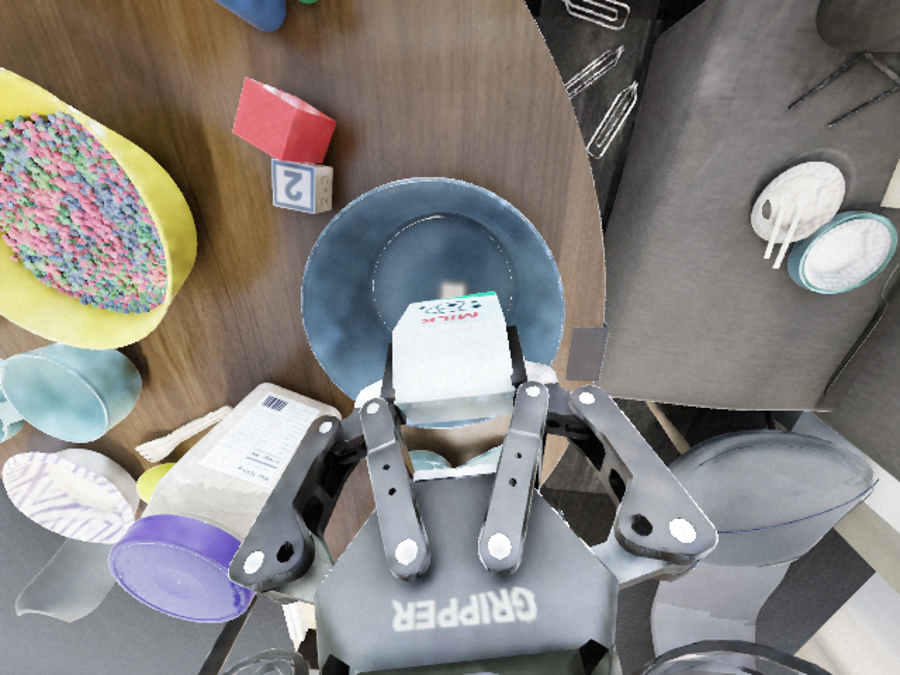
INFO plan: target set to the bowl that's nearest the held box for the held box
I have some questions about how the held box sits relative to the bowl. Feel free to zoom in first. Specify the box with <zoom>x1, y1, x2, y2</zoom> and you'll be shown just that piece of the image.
<zoom>180, 80, 730, 630</zoom>
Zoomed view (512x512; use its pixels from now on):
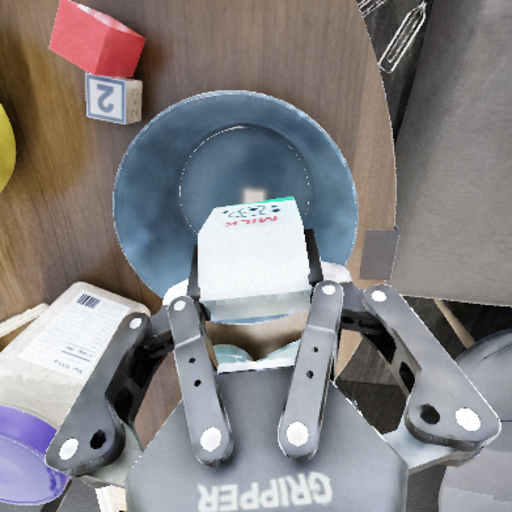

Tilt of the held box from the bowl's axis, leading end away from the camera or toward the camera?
Away

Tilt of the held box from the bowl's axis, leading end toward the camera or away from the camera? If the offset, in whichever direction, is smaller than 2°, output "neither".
Away
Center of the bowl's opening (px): [232, 226]
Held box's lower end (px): [259, 238]
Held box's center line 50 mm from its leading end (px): [255, 271]
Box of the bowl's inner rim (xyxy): [116, 95, 354, 322]
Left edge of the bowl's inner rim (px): [114, 197]
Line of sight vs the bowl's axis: 25°
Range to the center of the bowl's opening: 22.8 cm
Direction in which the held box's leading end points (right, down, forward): [0.06, -0.35, 0.94]
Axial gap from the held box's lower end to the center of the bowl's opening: 13.5 mm
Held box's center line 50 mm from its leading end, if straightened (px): [253, 278]
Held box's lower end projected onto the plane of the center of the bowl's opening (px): [260, 230]
